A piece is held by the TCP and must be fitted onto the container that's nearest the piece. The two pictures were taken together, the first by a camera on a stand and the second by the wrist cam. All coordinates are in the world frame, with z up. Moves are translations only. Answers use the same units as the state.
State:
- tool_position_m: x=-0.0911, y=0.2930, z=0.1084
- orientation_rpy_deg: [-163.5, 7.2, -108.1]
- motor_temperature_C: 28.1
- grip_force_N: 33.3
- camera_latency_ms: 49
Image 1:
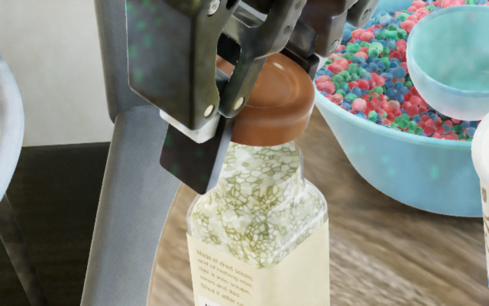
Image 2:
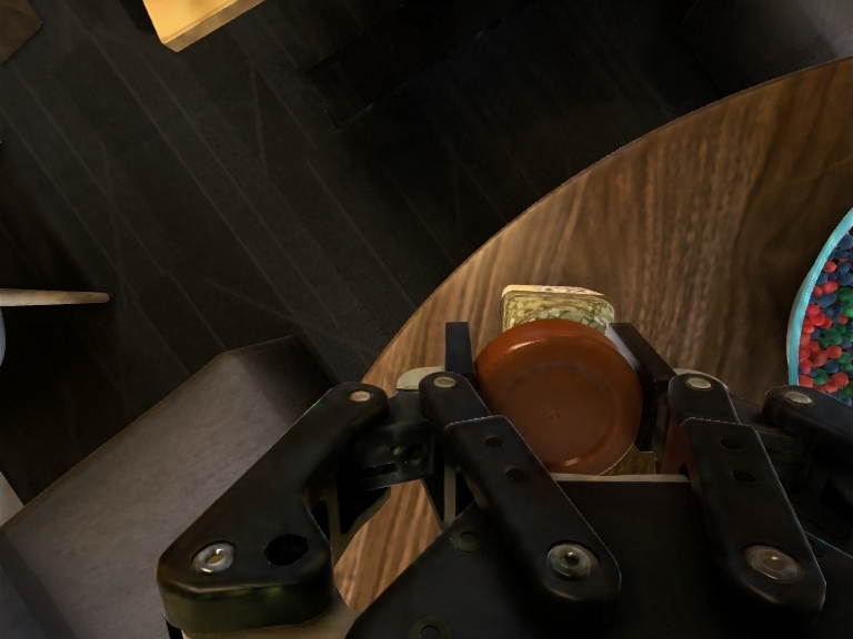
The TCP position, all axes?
x=-0.0911, y=0.2930, z=0.1084
